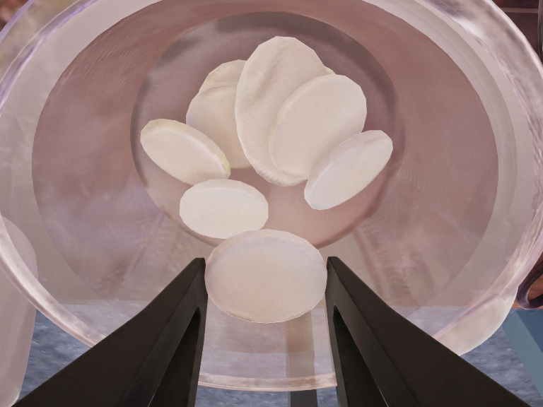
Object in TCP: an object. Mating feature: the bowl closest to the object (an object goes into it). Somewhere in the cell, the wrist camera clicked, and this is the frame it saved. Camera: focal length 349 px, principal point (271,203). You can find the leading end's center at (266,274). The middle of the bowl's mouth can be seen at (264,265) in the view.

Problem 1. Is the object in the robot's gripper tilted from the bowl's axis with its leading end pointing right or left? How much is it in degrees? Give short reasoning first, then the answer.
Leading end at (266,274)
10 mm back along its center line: (267,299)
If it were straight, that would be at (265,299)
The difference has a component of 1.8 px right
At about 3.27 px/mm, that's 1.8 / 3.27 = 0.6 mm
Its back end leans asin(0.6 / 10) = 3° that way, so its leading end points left
Answer: 3° left
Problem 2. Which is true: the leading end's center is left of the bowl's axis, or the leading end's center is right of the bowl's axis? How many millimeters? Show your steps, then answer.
Leading end at (266,274), bowl at (264,265)
Gap along the axis ≈ 2.4 mm
Pushed straight in, it lands at (266,268)
Its miss has a component of 2.3 px right
Scale that way ≈ 3.01 px/mm
Offset = 2.3 / 3.01 = 0.8 mm
Answer: 0.8 mm right
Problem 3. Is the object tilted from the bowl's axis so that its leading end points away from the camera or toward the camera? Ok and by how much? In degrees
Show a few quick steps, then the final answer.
If it were straight, the object would be seen about 49° from end-on
It's seen about 49° from end-on
Its back end leans 49 - 49 = 0°
Answer: 0°
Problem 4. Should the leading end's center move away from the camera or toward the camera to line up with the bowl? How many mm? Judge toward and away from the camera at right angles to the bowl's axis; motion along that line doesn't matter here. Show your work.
Leading end at (266,274), bowl at (264,265)
Gap along the axis ≈ 2.4 mm
Pushed straight in, it lands at (266,268)
Its miss has a component of 2.9 px away from the camera
Scale that way ≈ 2.05 px/mm
Offset = 2.9 / 2.05 = 1.4 mm
Answer: 1.4 mm toward
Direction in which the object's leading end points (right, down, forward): [-0.05, -0.60, 0.80]
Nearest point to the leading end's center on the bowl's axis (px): (264,271)
